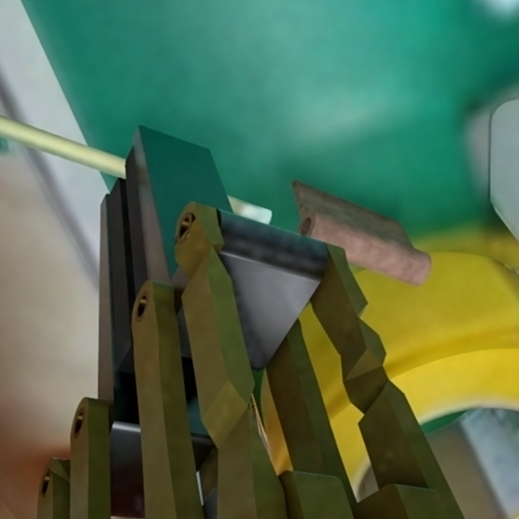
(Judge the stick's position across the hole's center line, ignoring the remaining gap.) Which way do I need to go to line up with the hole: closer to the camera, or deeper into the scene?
Deeper into the scene.

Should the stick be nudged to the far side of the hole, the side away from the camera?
Yes

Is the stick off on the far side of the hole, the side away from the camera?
No

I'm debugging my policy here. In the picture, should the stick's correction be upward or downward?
Upward

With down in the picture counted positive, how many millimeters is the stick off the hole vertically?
2 mm
